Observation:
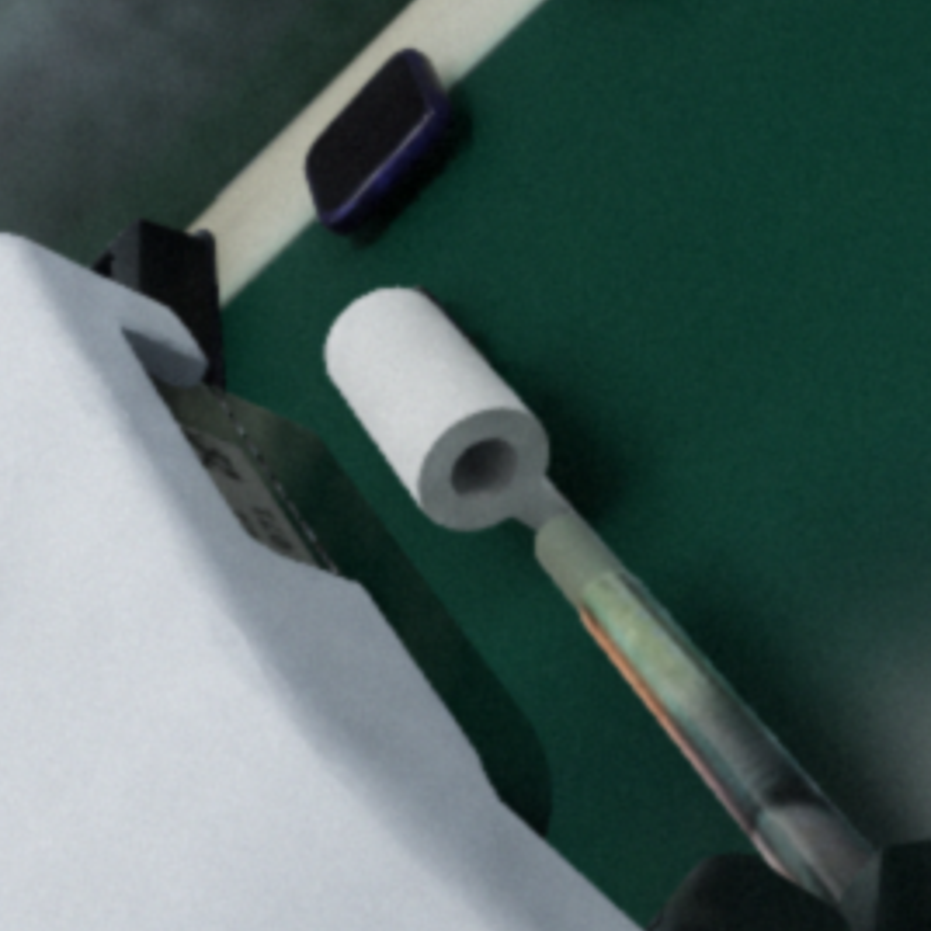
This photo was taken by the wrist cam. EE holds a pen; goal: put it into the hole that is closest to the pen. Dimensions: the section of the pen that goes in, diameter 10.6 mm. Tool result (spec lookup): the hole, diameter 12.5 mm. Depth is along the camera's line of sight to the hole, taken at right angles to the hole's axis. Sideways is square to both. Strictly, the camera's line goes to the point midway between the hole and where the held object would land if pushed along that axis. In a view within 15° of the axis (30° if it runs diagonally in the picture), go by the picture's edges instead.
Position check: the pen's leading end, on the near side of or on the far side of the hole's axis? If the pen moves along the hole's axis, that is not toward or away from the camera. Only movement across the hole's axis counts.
Far side

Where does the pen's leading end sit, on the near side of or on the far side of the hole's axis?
Far side

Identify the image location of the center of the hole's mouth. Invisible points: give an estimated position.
(484, 470)

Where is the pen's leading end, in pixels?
(558, 536)

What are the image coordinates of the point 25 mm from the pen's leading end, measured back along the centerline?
(633, 629)

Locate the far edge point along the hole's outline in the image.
(502, 491)

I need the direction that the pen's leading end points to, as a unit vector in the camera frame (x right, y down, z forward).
[-0.47, -0.47, 0.75]

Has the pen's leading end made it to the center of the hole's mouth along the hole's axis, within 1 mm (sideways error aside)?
No

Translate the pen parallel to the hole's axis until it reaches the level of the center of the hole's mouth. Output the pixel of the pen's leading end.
(507, 474)

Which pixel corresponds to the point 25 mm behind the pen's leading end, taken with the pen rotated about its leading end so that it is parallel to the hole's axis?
(633, 629)

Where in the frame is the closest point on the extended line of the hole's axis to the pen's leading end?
(534, 533)
